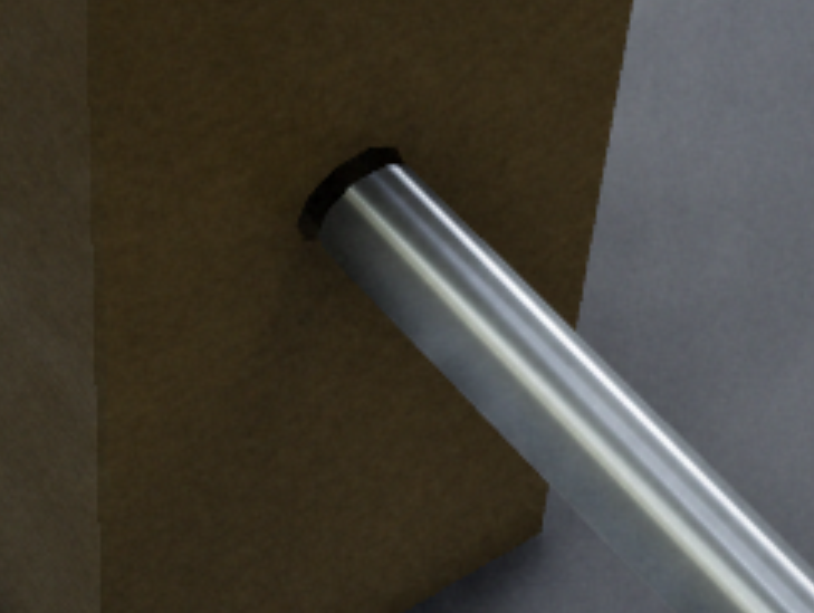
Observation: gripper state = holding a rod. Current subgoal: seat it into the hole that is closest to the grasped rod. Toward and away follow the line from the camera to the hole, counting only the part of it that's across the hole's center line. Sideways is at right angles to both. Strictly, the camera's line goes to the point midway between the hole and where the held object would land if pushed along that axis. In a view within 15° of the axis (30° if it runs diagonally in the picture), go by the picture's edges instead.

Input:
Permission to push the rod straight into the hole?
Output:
Yes. It's lined up and straight, so guide it straight in.
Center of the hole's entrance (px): (350, 193)
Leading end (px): (366, 208)
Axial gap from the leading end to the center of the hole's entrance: 1.0 mm
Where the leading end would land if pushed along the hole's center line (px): (354, 195)
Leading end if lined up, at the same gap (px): (362, 206)
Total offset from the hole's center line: 0.4 mm
